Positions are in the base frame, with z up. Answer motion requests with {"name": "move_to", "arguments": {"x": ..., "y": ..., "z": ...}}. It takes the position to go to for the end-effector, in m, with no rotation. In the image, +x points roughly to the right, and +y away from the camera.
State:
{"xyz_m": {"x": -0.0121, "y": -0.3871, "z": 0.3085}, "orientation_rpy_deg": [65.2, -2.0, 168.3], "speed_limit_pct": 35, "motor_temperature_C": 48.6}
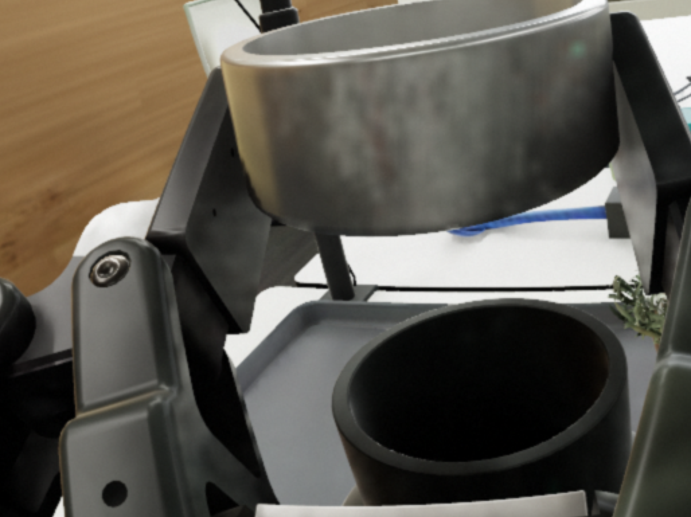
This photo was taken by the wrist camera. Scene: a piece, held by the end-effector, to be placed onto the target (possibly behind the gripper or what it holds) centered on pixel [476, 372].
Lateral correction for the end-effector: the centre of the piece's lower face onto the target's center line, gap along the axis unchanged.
{"name": "move_to", "arguments": {"x": -0.0123, "y": -0.3931, "z": 0.3085}}
